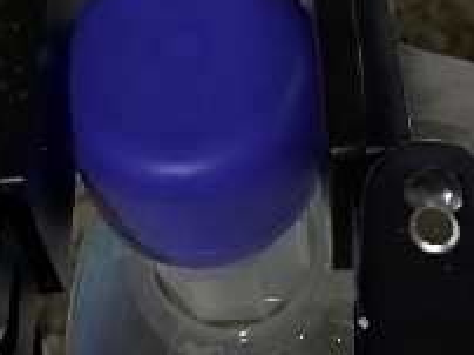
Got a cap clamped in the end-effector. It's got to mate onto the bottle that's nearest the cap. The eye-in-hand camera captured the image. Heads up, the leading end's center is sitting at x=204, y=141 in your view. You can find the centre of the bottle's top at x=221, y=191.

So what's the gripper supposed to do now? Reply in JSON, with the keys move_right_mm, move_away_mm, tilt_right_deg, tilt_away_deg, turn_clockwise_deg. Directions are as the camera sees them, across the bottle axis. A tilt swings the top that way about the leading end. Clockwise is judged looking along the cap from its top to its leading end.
{"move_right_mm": 0.5, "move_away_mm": 1.5, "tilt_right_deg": -1, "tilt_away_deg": -3, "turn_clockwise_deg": 0}
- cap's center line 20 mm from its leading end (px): x=183, y=51
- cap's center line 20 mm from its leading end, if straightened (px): x=184, y=60
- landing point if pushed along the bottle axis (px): x=220, y=203
